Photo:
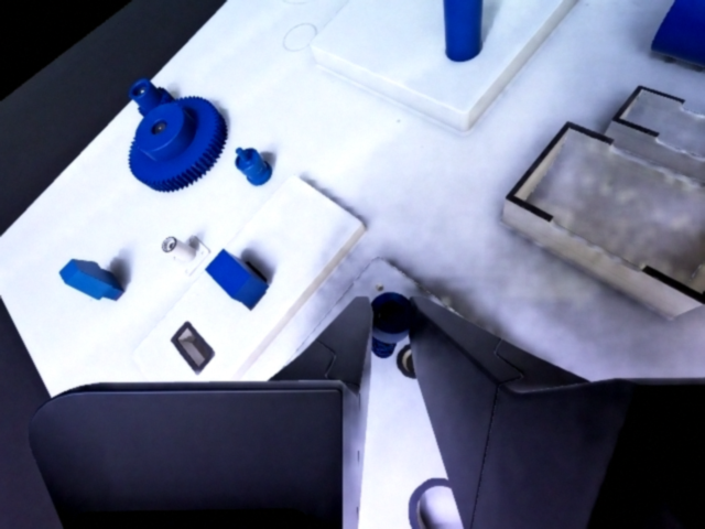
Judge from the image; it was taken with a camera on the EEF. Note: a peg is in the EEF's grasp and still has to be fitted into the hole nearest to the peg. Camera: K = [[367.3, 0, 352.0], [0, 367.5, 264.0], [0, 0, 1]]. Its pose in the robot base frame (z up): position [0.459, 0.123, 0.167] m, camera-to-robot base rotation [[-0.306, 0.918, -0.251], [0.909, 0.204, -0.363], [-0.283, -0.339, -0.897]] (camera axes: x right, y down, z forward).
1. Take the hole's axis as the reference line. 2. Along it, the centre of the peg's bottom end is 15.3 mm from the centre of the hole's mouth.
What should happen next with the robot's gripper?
Swing the peg's rear end 16.8 deg left and 10.2 deg down in the image, pivoting on its leading end. Move the peg 8.5 mm right and 3.3 mm down in the image. Then slide it straight in.
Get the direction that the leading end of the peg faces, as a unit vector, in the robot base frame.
[0.26, -0.22, -0.94]
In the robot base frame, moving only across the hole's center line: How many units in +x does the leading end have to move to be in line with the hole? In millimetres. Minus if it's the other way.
+0.4
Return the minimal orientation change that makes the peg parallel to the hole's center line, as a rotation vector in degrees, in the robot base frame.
[13, 15, 0]
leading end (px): (382, 346)
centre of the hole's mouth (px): (413, 360)
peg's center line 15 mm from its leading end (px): (386, 331)
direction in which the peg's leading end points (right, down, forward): [-0.01, 0.51, 0.86]
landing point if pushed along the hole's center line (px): (390, 352)
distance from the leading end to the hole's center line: 9.2 mm
